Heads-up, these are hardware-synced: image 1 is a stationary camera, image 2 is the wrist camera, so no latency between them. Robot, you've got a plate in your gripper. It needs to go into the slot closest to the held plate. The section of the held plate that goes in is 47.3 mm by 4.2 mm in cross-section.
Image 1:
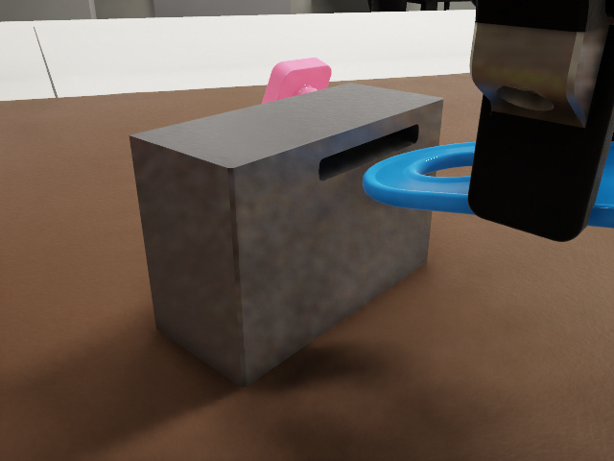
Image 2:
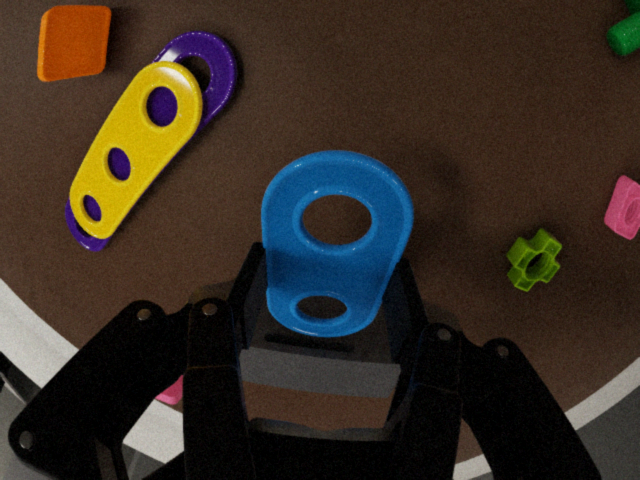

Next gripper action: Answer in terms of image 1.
Swing the plate's rear end 10.5 degrees toward the bottom of the picture and 3.1 degrees to the far side, pivoting on its leading end. Move the plate 4.4 mm toward the top of the picture and 2.0 mm to the far side. Then push it straight in.
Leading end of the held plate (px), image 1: (379, 167)
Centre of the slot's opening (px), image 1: (373, 150)
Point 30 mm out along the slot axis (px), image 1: (467, 173)
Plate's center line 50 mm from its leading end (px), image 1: (561, 174)
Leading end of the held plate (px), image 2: (317, 334)
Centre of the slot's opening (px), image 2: (309, 343)
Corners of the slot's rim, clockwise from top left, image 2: (266, 332), (354, 344), (354, 353), (263, 340)
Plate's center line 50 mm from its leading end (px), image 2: (327, 275)
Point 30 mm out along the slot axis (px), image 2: (315, 305)
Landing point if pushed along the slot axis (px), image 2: (316, 339)
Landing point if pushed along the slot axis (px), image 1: (366, 164)
